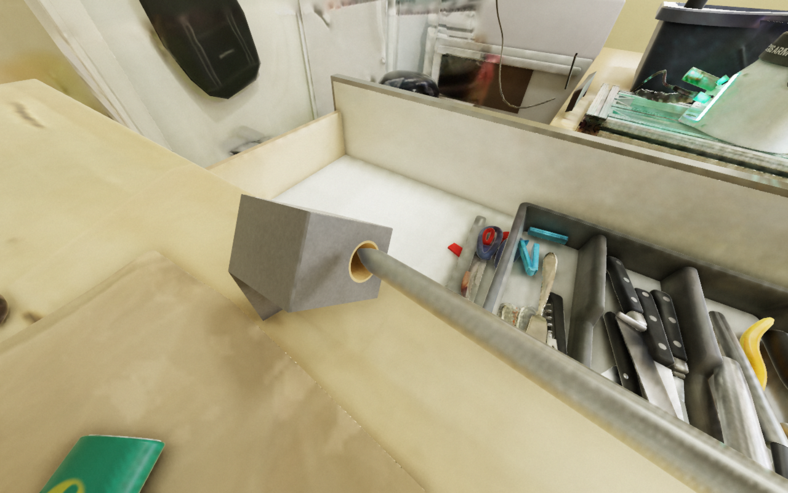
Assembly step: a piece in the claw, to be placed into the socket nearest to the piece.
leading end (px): (358, 251)
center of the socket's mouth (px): (364, 261)
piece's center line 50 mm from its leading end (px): (556, 370)
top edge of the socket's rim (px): (371, 243)
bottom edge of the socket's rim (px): (358, 280)
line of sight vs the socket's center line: 49.9°
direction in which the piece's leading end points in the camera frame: [-0.68, -0.35, 0.65]
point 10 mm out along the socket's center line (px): (389, 270)
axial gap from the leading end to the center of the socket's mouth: 5 mm
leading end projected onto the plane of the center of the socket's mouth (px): (347, 247)

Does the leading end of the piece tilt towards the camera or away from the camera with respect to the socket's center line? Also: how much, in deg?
away, 4.9°

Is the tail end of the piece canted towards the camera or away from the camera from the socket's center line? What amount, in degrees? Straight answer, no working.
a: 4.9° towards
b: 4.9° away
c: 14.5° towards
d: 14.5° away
a

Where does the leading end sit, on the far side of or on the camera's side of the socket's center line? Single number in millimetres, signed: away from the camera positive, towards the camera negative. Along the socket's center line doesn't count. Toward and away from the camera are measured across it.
-10

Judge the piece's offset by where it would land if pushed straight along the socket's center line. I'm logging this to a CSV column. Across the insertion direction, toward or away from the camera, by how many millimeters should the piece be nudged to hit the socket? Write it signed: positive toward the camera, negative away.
-10

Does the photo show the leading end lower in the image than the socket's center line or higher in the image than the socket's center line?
higher

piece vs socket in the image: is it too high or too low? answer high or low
high

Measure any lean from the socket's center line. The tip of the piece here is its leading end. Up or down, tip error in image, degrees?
Up 8.5°

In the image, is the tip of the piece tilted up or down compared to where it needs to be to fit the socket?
up
